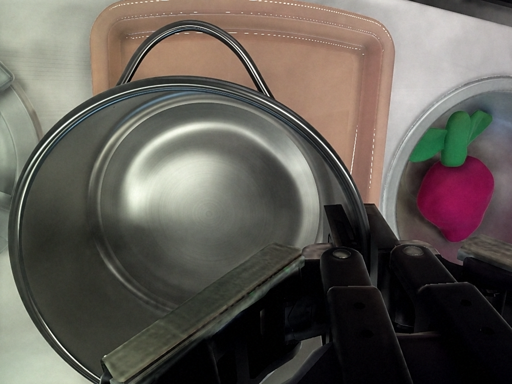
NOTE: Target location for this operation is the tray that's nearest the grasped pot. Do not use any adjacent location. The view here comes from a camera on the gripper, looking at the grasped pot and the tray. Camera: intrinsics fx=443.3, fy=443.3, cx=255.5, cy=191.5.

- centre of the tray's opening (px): x=250, y=221
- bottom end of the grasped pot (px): x=209, y=213
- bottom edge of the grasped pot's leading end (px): x=212, y=317
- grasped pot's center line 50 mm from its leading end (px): x=189, y=260
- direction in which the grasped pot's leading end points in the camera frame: [0.04, -0.28, 0.96]
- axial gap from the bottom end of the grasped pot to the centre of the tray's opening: 25 mm
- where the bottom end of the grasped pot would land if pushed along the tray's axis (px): x=201, y=198
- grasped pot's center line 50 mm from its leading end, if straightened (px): x=232, y=256
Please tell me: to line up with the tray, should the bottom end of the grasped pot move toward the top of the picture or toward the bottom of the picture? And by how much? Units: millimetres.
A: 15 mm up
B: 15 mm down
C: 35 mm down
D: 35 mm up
B
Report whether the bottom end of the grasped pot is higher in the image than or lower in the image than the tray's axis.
higher
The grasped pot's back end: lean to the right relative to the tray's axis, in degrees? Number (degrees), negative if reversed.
-17
